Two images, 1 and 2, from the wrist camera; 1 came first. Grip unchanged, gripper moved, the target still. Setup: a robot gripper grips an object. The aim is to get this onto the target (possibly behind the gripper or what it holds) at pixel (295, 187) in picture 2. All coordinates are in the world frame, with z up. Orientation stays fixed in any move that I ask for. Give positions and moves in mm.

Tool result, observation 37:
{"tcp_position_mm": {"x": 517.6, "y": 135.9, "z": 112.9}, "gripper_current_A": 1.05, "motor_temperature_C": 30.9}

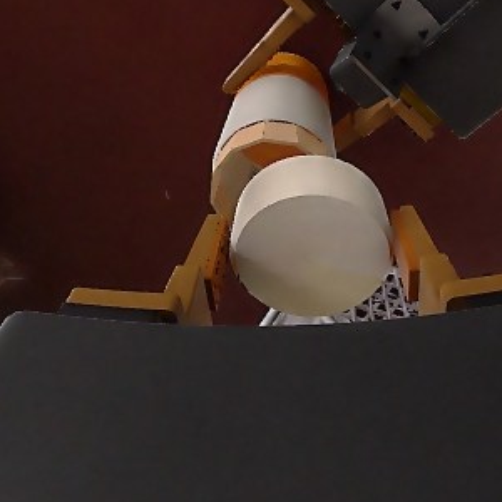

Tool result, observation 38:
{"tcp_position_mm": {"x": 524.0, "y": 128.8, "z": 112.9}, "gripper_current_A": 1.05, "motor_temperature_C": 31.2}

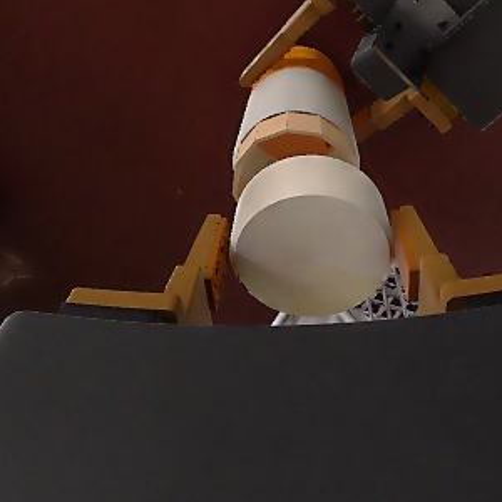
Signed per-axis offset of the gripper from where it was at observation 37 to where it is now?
{"x": 6.4, "y": -7.1, "z": 0.0}
